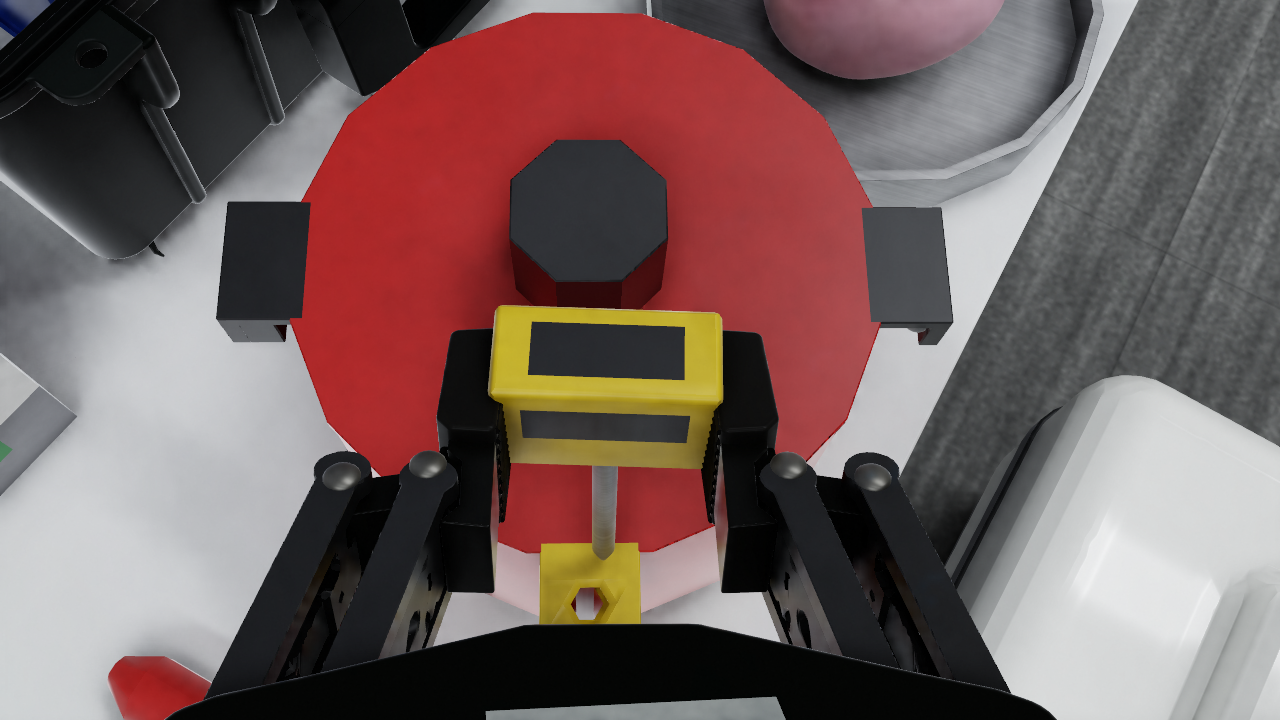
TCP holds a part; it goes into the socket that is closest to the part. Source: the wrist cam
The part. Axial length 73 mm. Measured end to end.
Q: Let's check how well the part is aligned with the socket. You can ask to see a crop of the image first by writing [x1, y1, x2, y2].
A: [510, 440, 740, 670]
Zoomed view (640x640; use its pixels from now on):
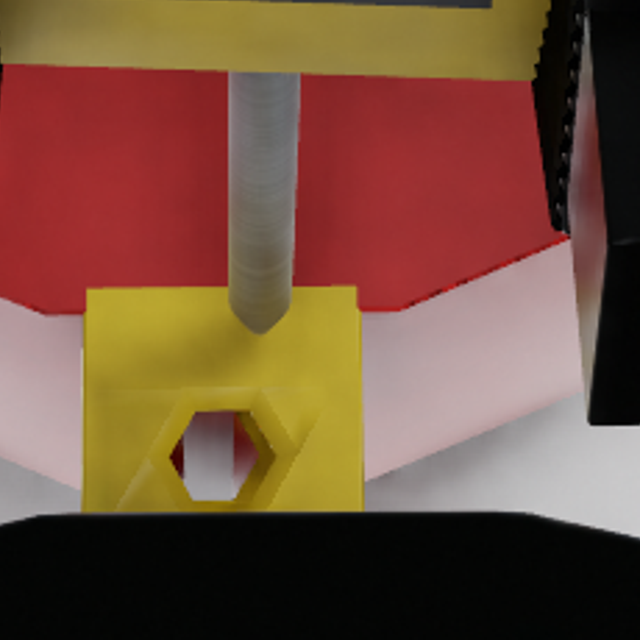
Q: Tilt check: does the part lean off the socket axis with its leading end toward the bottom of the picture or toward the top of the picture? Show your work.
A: Leading end at (259, 325)
30 mm back along its center line: (263, 132)
If it were straight, that would be at (265, 221)
The difference has a component of 91.0 px toward the top of the picture
At about 17.35 px/mm, that's 91.0 / 17.35 = 5.2 mm
Its rear end leans asin(5.2 / 30) = 10° that way, so its leading end points toward the bottom of the picture
So: Down
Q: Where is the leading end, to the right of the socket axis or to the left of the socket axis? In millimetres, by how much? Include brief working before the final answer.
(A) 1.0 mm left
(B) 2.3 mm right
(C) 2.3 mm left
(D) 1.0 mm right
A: Leading end at (259, 325), socket at (222, 453)
Gap along the axis ≈ 1.5 mm
Pushed straight in, it lands at (258, 330)
Its miss has a component of 35.2 px right
Scale that way ≈ 15.64 px/mm
Offset = 35.2 / 15.64 = 2.3 mm
So: B
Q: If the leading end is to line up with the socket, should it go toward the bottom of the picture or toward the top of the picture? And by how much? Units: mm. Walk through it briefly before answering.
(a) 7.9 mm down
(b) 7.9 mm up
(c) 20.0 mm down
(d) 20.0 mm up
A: Leading end at (259, 325), socket at (222, 453)
Gap along the axis ≈ 1.5 mm
Pushed straight in, it lands at (258, 330)
Its miss has a component of 123.8 px toward the top of the picture
Scale that way ≈ 15.61 px/mm
Offset = 123.8 / 15.61 = 7.9 mm
So: a
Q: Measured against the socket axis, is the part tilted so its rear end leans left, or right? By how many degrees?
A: 0°
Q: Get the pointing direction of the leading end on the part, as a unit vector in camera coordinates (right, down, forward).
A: [-0.03, 0.50, 0.87]
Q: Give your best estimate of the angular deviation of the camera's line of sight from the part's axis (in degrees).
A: 21°
